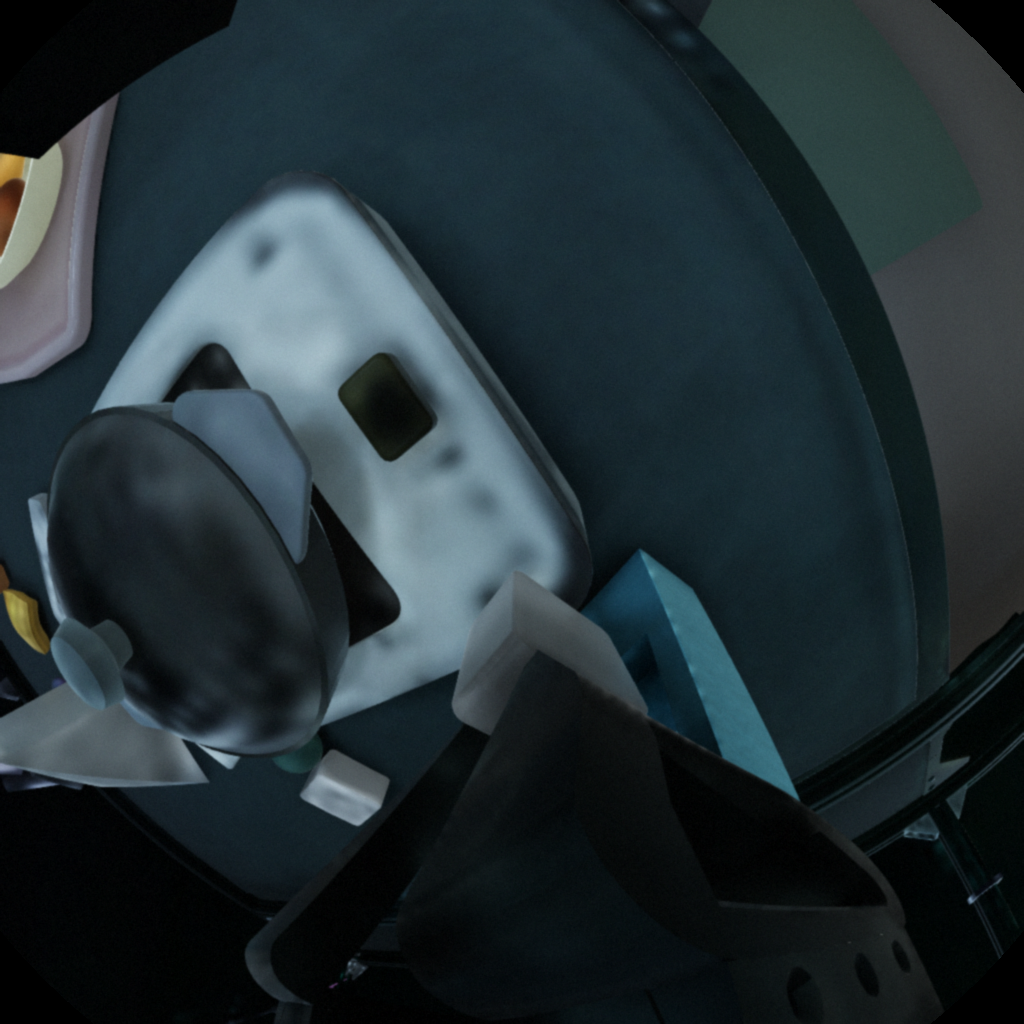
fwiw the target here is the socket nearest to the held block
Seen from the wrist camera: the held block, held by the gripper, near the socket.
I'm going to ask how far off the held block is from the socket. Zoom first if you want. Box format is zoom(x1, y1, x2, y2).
zoom(360, 540, 690, 870)
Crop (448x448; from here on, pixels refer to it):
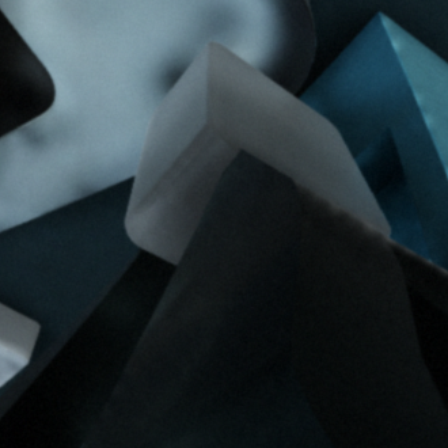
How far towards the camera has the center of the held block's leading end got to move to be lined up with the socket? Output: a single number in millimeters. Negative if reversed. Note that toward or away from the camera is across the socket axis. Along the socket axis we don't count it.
-1.9
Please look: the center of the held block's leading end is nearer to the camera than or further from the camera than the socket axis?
nearer
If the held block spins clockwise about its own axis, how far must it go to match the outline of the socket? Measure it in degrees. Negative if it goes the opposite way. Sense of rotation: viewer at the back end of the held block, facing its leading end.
10
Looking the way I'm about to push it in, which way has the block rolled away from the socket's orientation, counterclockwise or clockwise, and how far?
Counterclockwise, 10°.
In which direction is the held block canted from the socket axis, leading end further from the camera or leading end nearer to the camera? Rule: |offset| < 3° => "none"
none
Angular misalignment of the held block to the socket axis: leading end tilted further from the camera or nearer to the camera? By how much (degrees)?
further, 2°
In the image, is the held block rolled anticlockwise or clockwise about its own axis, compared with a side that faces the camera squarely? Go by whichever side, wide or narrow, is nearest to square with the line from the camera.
clockwise
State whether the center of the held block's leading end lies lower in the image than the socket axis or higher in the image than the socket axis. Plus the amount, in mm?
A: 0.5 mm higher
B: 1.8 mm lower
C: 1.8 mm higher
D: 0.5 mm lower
B
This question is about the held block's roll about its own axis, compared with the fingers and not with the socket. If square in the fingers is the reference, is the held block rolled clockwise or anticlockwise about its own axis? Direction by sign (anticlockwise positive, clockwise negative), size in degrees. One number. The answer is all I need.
9
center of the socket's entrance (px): x=366, y=227
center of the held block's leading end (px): x=325, y=214
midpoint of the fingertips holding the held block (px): x=220, y=193
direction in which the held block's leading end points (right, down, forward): [0.80, 0.58, 0.18]
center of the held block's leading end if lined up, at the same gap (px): x=325, y=204
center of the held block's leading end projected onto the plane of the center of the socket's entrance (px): x=366, y=237
